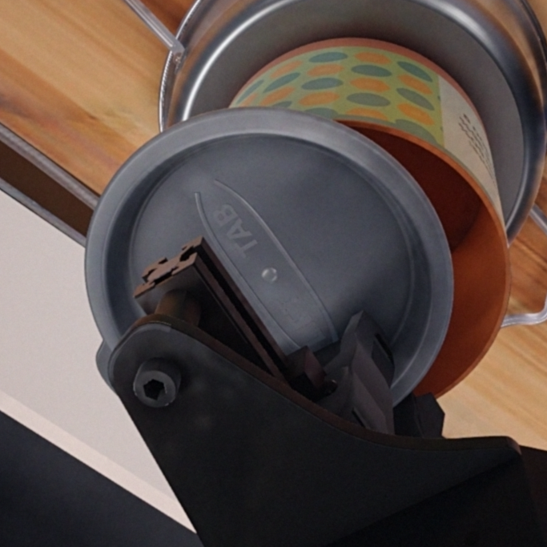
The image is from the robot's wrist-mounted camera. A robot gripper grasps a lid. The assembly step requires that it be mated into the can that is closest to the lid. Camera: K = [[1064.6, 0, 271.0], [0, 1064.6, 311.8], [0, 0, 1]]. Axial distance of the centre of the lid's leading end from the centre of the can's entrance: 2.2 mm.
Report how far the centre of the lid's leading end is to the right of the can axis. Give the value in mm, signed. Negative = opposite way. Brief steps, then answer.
Leading end at (270, 274), can at (336, 284)
Gap along the axis ≈ 2.2 mm
Pushed straight in, it lands at (271, 268)
Its miss has a component of 66.8 px to the left
Scale that way ≈ 5.45 px/mm
Offset = 66.8 / 5.45 = 12.3 mm
So: -12.3
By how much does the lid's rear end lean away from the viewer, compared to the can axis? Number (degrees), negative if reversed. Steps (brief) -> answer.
If it were straight, the lid would be seen about 28° from end-on
It's seen about 27° from end-on
Its rear end leans 28 - 27 = 1° toward the viewer, so its leading end points away from the viewer
So: -1
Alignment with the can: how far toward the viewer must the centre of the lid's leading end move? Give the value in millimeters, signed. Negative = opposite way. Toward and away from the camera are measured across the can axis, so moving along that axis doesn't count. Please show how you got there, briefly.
Leading end at (270, 274), can at (336, 284)
Gap along the axis ≈ 2.2 mm
Pushed straight in, it lands at (271, 268)
Its miss has a component of 6.7 px toward the viewer
Scale that way ≈ 4.82 px/mm
Offset = 6.7 / 4.82 = 1.4 mm
So: -1.4
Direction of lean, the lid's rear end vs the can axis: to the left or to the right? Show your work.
Leading end at (270, 274)
10 mm back along its center line: (262, 298)
If it were straight, that would be at (265, 300)
The difference has a component of 3.0 px to the left
At about 5.76 px/mm, that's 3.0 / 5.76 = 0.5 mm
Its rear end leans asin(0.5 / 10) = 3° that way, so its leading end points to the right
So: left
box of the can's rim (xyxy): [174, 126, 503, 418]
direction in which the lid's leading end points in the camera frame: [0.14, -0.46, 0.88]
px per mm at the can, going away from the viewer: 4.8
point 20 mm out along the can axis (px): (332, 340)
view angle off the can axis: 28°
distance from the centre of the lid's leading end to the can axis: 12.3 mm
